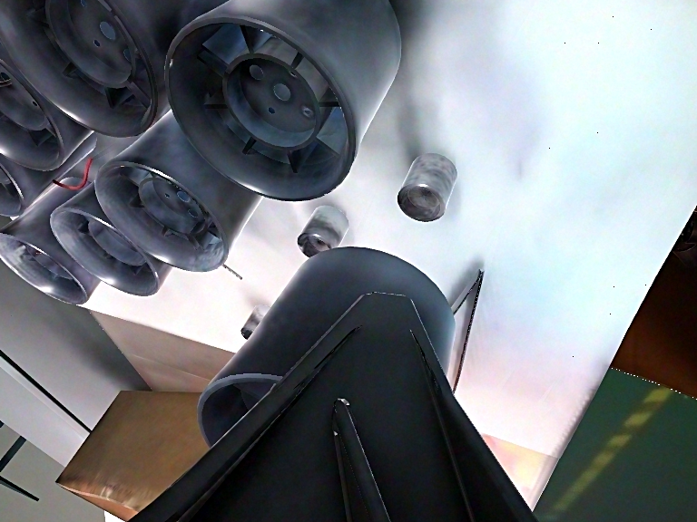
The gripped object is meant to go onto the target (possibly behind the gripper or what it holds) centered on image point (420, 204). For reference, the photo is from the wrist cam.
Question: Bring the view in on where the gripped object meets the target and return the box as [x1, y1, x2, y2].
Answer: [230, 110, 500, 380]
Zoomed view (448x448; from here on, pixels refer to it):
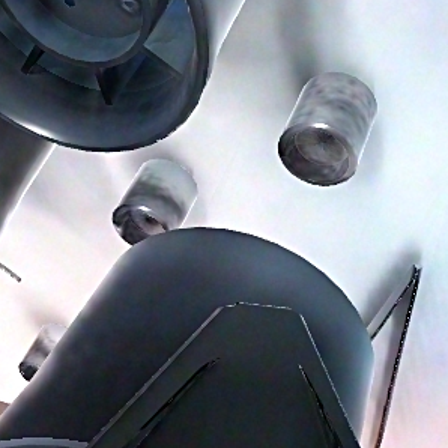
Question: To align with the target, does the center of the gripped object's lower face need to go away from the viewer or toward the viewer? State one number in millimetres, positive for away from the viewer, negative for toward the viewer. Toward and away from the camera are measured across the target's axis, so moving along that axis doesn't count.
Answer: -5
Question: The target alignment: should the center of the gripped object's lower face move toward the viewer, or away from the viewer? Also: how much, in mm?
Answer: Toward, 5 mm
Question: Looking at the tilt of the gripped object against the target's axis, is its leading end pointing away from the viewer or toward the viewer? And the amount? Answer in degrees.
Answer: Away, 11 degrees
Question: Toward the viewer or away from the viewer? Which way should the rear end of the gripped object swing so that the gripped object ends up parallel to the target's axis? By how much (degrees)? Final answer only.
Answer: Away, 11 degrees
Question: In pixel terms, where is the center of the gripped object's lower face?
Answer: x=231, y=344
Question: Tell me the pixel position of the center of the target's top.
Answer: x=315, y=157
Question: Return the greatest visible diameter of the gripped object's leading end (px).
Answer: 287 px
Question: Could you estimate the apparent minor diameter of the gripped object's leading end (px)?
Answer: 198 px
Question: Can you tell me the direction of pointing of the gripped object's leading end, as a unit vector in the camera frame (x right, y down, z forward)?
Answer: [0.32, -0.58, 0.75]
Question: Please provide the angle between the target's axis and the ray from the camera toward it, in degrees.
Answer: 43 degrees
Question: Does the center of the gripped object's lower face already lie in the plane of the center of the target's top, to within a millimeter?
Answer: No
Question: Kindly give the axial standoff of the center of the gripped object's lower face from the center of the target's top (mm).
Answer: 49 mm
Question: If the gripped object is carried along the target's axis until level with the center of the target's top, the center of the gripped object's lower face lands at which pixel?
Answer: x=305, y=169
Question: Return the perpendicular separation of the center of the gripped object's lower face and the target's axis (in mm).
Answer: 5 mm
